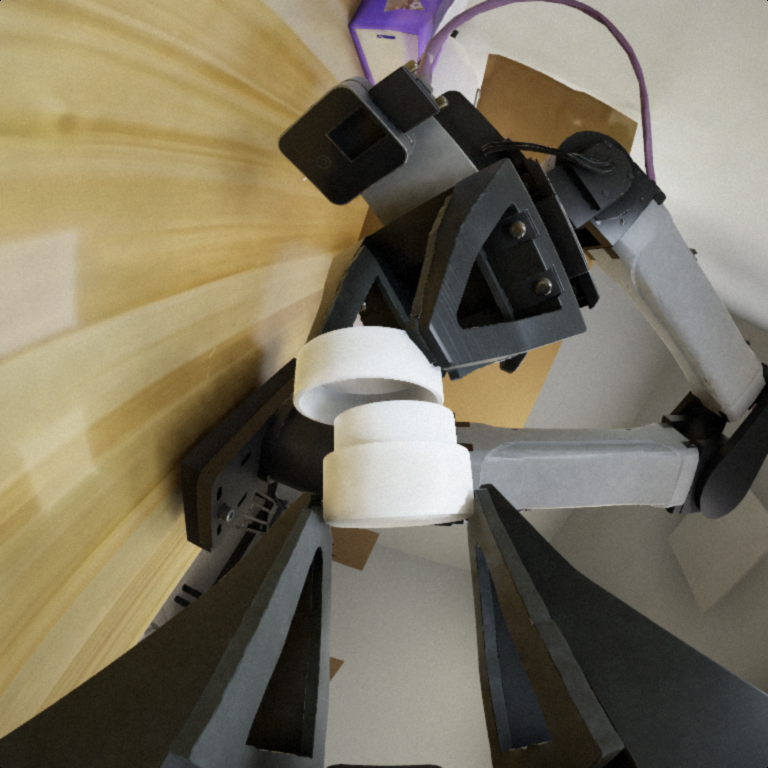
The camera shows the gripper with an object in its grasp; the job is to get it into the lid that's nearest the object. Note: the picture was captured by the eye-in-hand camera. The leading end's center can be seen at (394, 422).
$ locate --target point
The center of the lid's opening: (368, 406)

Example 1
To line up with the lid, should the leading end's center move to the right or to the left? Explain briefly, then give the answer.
Leading end at (394, 422), lid at (368, 406)
Gap along the axis ≈ 1.5 mm
Pushed straight in, it lands at (393, 416)
Its miss has a component of 25.1 px to the right
Scale that way ≈ 4.29 px/mm
Offset = 25.1 / 4.29 = 5.9 mm
Final answer: left
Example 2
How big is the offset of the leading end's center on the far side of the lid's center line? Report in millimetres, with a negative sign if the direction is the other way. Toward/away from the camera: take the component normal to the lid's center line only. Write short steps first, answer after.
Leading end at (394, 422), lid at (368, 406)
Gap along the axis ≈ 1.5 mm
Pushed straight in, it lands at (393, 416)
Its miss has a component of 10.6 px further from the camera
Scale that way ≈ 1.43 px/mm
Offset = 10.6 / 1.43 = 7.4 mm
Final answer: 7.4
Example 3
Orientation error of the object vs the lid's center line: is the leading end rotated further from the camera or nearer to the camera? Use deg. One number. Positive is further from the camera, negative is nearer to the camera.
1
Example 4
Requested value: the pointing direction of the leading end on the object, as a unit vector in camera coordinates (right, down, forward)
[-0.05, -0.91, 0.41]
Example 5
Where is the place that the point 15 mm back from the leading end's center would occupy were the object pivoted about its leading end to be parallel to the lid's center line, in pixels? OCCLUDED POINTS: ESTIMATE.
(396, 484)
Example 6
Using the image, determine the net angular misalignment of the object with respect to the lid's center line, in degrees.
1
